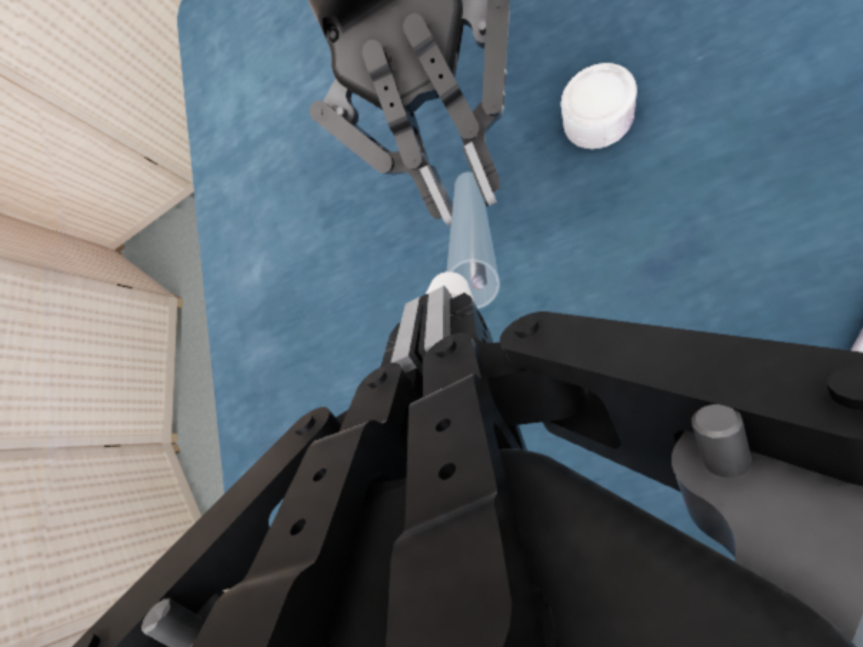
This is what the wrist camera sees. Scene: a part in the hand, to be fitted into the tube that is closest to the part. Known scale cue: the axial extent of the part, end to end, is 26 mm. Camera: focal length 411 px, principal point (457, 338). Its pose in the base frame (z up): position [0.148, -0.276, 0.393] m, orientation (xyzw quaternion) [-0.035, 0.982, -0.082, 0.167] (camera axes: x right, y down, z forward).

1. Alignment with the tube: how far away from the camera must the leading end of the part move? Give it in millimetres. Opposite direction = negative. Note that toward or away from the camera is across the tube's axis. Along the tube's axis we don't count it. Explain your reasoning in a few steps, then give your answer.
Leading end at (449, 290), tube at (472, 285)
Gap along the axis ≈ 1.7 mm
Pushed straight in, it lands at (449, 288)
Its miss has a component of 3.1 px away from the camera
Scale that way ≈ 2.38 px/mm
Offset = 3.1 / 2.38 = 1.3 mm
Answer: -1.3

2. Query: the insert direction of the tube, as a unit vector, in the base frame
[0.30, -0.63, -0.72]

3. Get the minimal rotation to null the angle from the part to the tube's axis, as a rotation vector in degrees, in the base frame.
[-1, 0, 0]

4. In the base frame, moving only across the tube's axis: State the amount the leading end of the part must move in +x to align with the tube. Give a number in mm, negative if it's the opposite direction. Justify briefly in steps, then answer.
Move right ≈ 8.8 mm, along [-0.94, -0.08, -0.32]
Move away from the camera ≈ -1.3 mm, along [0.14, 0.77, -0.62]
x: 8.8 × -0.94 + -1.3 × 0.14 = -8.5 mm
Answer: -8.5

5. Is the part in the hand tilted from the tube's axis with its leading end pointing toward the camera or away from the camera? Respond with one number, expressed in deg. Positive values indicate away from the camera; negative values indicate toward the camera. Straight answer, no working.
1

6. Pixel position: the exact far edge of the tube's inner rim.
(471, 307)

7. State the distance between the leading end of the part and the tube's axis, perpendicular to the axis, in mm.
8.9
